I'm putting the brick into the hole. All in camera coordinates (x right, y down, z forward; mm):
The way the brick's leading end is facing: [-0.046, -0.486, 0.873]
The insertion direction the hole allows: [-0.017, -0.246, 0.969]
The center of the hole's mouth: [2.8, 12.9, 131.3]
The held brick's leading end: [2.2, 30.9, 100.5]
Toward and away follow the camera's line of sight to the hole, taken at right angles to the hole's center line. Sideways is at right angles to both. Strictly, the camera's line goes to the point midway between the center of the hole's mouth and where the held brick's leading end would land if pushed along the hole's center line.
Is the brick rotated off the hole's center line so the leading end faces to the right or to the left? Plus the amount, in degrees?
0.4° left

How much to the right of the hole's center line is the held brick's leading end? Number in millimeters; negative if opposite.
-2

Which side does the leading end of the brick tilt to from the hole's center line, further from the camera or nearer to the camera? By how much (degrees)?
14.9° nearer

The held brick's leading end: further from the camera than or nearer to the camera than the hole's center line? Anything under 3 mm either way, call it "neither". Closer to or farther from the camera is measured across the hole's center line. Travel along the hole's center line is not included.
Further
